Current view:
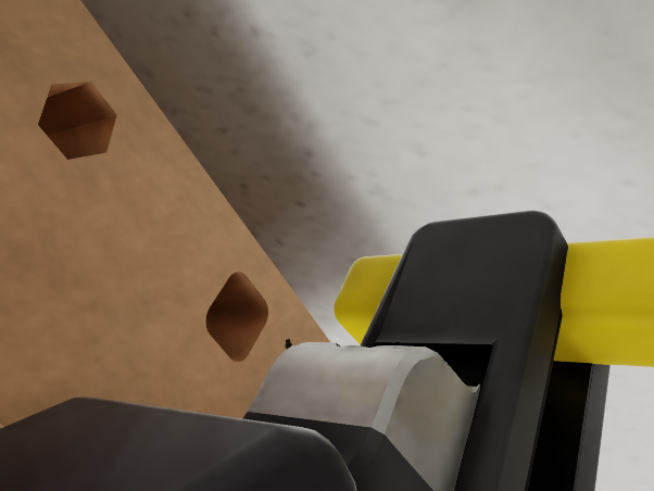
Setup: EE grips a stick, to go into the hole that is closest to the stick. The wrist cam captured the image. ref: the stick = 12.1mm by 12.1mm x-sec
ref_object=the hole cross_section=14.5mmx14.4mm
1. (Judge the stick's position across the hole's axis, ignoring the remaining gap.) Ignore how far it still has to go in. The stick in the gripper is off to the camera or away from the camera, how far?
To the camera, 8 mm.
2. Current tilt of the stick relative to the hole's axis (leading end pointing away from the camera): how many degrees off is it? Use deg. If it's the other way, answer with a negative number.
6
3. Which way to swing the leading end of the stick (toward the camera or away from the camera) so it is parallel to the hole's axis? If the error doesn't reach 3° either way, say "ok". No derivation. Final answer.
Toward
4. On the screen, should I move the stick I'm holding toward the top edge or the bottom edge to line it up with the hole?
bottom
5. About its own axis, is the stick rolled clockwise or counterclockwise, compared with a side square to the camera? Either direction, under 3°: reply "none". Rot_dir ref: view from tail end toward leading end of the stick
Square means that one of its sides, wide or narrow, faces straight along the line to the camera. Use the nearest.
Clockwise
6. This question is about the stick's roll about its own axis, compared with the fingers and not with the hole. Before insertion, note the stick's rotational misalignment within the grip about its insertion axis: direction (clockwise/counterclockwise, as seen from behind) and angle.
Counterclockwise, 5°
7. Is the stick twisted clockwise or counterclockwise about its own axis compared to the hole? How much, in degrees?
Counterclockwise, 5°
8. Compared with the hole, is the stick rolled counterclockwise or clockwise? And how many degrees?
Counterclockwise, 5°
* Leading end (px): (356, 303)
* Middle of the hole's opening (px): (238, 316)
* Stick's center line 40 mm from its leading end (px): (607, 302)
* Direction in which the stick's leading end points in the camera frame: [-0.77, 0.19, 0.62]
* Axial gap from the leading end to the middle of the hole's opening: 35 mm
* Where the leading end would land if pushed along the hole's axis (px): (208, 305)
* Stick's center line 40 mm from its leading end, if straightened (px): (616, 298)
